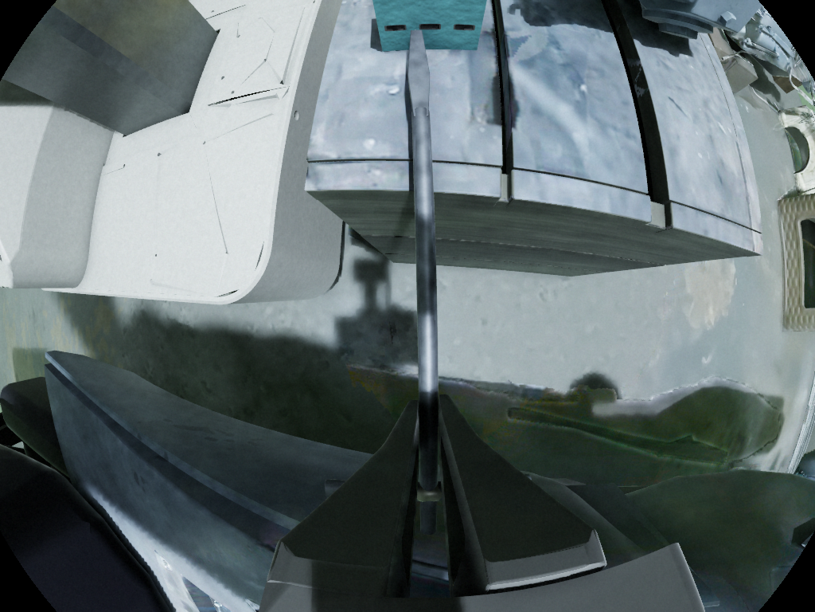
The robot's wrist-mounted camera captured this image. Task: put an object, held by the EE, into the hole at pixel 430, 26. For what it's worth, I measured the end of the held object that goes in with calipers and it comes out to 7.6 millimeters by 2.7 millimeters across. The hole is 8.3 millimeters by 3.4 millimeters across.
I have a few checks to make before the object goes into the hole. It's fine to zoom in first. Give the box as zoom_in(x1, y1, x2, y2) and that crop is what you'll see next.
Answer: zoom_in(370, 0, 470, 100)
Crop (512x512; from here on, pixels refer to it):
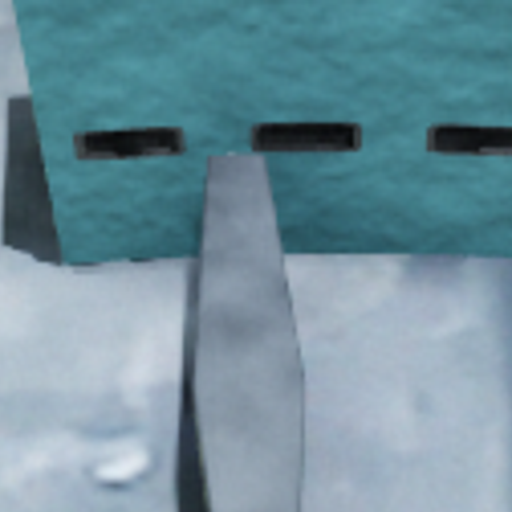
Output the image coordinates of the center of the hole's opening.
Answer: [305, 137]
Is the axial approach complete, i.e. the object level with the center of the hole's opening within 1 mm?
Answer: yes
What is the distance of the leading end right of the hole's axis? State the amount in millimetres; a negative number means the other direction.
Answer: -6.2
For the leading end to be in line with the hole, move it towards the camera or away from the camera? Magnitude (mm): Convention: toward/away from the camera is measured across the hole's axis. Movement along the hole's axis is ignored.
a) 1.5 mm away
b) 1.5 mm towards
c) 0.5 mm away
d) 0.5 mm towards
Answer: b
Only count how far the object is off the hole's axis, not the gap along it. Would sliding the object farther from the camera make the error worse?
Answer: Yes
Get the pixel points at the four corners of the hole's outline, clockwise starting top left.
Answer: [257, 125], [354, 124], [353, 150], [258, 151]
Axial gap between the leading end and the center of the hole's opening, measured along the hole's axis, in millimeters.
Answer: 0.7 mm
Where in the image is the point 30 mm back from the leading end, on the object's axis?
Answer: [249, 394]
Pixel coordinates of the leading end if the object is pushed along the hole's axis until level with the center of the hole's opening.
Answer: [235, 151]
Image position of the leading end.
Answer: [235, 156]
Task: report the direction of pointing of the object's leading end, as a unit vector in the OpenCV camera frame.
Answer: [-0.02, -1.00, -0.03]
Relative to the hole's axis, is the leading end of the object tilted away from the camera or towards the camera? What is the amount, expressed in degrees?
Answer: away, 0.2°
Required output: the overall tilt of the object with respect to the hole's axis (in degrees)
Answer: 0.5°
